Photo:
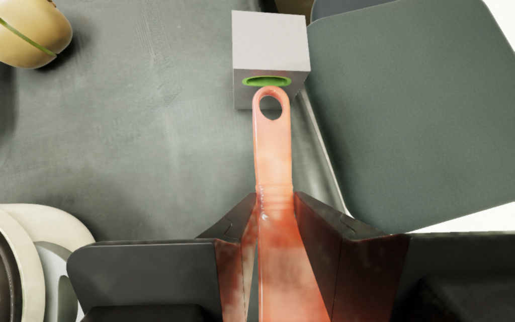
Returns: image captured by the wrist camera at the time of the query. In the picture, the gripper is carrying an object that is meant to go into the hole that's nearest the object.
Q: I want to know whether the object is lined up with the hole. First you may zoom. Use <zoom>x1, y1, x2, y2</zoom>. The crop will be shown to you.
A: <zoom>170, 30, 340, 200</zoom>
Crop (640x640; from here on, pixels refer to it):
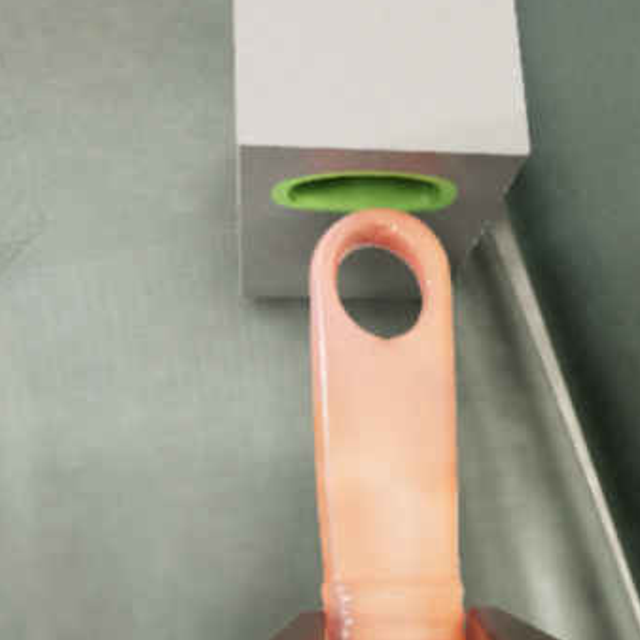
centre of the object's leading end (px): [377, 215]
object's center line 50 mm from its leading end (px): [397, 494]
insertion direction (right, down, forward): [-0.04, -0.98, 0.19]
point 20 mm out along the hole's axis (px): [371, 302]
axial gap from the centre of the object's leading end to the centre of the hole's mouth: 2 mm
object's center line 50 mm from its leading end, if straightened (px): [394, 496]
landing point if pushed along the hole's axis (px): [376, 205]
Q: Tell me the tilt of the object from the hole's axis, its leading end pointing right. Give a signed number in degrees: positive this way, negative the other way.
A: -1
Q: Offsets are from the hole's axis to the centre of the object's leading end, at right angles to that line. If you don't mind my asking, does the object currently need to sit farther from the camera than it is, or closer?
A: closer
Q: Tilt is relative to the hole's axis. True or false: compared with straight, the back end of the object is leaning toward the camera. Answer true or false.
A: true
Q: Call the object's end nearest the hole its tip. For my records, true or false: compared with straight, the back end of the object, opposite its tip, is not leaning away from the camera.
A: True
